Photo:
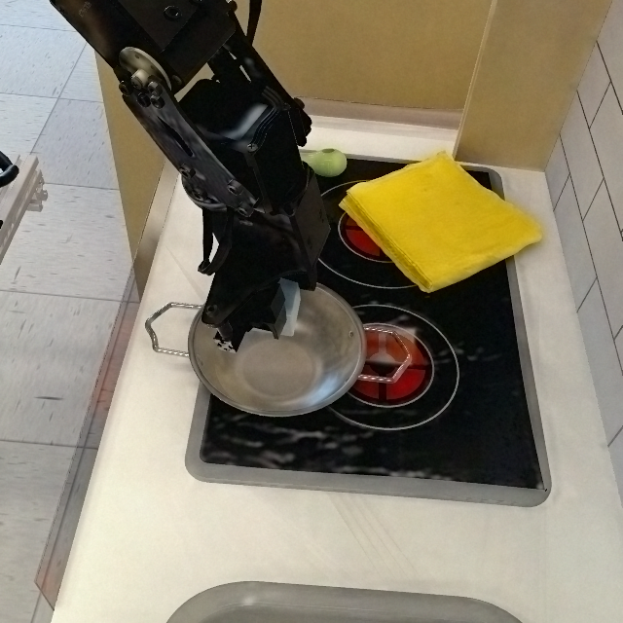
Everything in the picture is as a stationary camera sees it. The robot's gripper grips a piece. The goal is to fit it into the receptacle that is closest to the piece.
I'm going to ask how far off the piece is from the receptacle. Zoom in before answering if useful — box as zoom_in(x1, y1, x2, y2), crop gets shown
zoom_in(130, 200, 440, 510)
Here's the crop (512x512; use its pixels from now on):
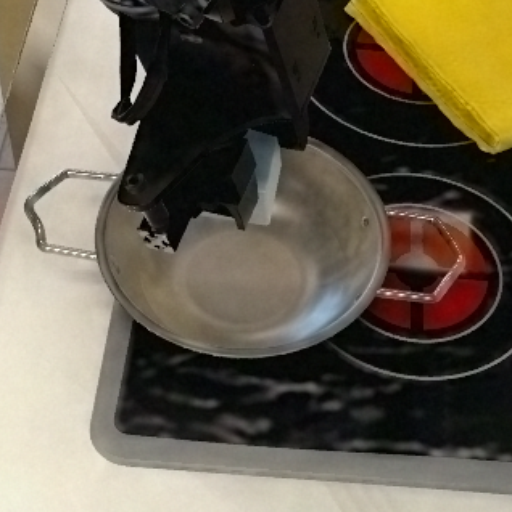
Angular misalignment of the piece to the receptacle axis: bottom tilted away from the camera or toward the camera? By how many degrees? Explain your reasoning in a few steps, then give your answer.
Bottom at (239, 189)
10 mm back along its center line: (237, 175)
If it were straight, that would be at (239, 170)
The difference has a component of 4.3 px toward the camera
At about 2.29 px/mm, that's 4.3 / 2.29 = 1.9 mm
Its rear end leans asin(1.9 / 10) = 11° that way, so its bottom points away from the camera
=> Away, 11°
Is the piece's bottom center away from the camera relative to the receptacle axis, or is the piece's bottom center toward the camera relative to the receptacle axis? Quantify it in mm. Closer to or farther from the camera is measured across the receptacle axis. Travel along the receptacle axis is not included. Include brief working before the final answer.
Bottom at (239, 189), receptacle at (244, 230)
Gap along the axis ≈ 4.8 mm
Pushed straight in, it lands at (238, 198)
Its miss has a component of 31.1 px away from the camera
Scale that way ≈ 2.31 px/mm
Offset = 31.1 / 2.31 = 13.5 mm
=> Away, 13.5 mm
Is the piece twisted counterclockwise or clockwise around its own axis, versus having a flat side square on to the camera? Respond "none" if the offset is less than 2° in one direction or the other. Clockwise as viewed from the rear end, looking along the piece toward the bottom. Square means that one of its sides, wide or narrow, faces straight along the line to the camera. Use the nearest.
Clockwise
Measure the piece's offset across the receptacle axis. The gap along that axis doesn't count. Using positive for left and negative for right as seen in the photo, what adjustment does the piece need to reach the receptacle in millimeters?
-2.3 mm
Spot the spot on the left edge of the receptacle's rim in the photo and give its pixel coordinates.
(105, 224)
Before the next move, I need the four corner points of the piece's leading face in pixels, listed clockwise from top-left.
(209, 154), (281, 164), (269, 226), (195, 216)
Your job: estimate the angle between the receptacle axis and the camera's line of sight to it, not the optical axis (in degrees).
38°
